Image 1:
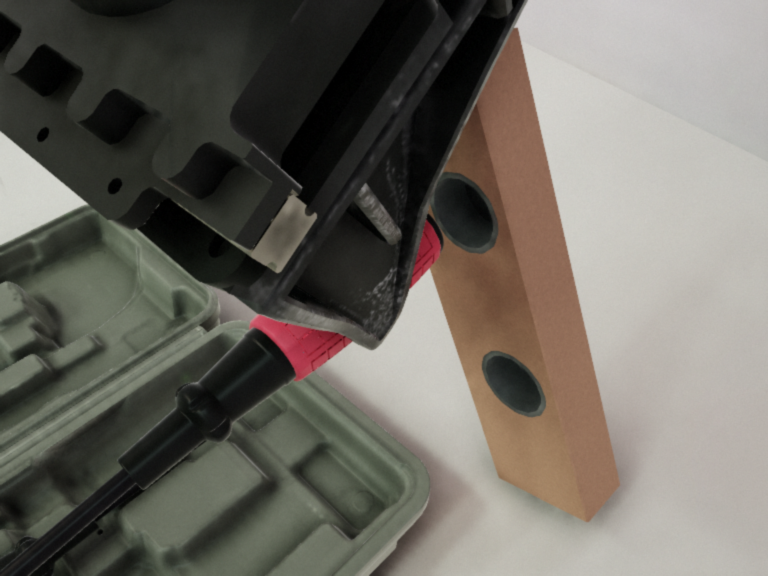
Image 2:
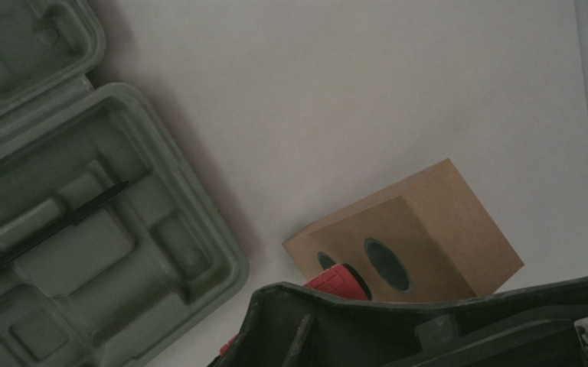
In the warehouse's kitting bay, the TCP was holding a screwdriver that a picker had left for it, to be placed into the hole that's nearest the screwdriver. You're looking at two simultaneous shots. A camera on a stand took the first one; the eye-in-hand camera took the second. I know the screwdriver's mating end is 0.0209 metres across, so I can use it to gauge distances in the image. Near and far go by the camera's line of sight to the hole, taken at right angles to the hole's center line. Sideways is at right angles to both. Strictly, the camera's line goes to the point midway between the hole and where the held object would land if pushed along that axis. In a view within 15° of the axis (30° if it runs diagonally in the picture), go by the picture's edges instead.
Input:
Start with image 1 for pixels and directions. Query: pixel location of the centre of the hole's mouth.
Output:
(462, 213)
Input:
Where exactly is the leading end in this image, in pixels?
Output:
(423, 225)
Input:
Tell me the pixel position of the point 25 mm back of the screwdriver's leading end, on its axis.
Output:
(361, 278)
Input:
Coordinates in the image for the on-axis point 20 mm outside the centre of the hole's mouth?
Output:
(413, 246)
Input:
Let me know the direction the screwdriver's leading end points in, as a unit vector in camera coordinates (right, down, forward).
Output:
[0.69, -0.60, 0.41]
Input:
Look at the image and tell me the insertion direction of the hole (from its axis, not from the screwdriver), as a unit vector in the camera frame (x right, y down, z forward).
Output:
[0.72, -0.50, 0.48]
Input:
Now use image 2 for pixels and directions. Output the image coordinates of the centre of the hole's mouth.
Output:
(387, 266)
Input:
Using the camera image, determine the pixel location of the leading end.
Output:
(360, 279)
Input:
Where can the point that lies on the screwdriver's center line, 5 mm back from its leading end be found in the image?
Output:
(350, 287)
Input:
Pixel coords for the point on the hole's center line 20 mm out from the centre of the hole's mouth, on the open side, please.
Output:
(347, 298)
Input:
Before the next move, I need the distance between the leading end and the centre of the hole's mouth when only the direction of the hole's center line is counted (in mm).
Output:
12.3
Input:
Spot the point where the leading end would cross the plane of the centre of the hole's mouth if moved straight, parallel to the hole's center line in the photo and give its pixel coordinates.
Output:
(385, 259)
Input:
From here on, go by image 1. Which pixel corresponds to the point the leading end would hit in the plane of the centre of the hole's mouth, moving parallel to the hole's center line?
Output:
(453, 206)
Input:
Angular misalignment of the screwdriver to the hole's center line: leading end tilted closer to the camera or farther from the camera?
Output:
closer
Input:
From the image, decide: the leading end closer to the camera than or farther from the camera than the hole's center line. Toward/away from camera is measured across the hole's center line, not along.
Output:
farther
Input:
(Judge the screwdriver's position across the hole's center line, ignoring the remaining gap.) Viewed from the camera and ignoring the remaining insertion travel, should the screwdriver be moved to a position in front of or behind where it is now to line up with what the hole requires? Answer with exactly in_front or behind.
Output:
in_front
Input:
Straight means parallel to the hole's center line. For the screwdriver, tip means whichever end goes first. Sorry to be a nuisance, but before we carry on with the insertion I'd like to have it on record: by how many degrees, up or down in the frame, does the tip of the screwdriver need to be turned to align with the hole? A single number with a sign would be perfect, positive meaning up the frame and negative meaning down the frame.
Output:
-6°
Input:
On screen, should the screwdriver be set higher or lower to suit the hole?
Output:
lower
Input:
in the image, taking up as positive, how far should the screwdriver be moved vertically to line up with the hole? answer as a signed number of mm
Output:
-3.3 mm
